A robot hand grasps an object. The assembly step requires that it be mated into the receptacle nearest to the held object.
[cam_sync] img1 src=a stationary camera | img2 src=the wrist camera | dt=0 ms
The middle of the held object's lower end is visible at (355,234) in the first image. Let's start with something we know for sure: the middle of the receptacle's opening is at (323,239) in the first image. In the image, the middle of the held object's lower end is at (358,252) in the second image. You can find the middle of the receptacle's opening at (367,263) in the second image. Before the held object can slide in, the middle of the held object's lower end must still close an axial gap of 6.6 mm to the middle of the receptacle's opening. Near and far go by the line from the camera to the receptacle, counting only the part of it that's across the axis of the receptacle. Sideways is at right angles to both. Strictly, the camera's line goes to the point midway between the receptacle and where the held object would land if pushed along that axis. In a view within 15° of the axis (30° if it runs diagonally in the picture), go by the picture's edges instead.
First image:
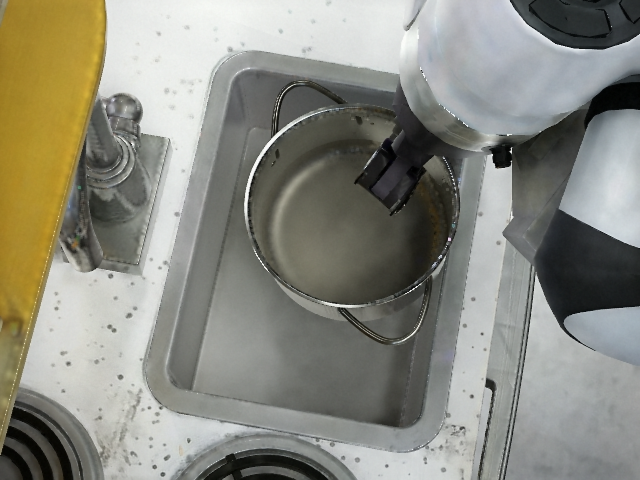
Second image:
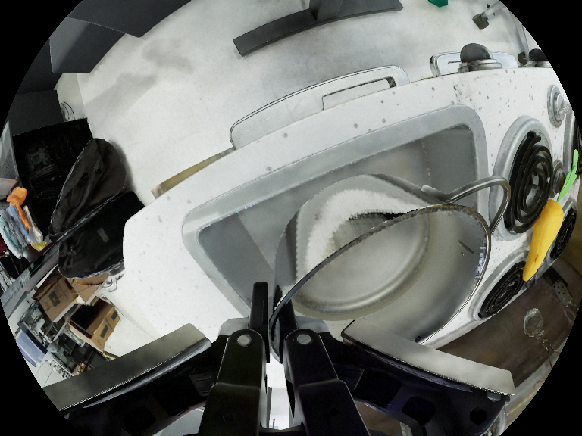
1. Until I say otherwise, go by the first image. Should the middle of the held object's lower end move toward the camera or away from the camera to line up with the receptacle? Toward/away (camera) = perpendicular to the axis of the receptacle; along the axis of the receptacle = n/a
Toward

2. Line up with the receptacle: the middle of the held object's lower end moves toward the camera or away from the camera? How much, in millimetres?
Toward, 2.7 mm

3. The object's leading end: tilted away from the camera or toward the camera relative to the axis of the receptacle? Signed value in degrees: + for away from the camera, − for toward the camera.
5

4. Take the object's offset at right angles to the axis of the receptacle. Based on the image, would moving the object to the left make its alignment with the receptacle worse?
No

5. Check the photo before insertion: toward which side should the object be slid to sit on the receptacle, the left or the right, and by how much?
The left, 20.1 mm

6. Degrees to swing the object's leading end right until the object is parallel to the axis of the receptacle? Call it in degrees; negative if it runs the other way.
-4
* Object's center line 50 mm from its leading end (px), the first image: (352,209)
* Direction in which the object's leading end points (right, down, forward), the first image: [0.06, 0.29, 0.95]
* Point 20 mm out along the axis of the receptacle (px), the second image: (375,281)
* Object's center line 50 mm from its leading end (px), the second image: (388,307)
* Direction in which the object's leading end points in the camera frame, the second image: [-0.10, -0.46, 0.88]
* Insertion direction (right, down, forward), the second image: [0.02, -0.45, 0.89]
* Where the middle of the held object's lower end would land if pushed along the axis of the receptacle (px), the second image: (355,247)
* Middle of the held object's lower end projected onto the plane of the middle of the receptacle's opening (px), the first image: (355,238)

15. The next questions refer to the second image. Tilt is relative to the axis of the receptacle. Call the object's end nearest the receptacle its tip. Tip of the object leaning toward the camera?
Yes

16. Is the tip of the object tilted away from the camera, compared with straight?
No
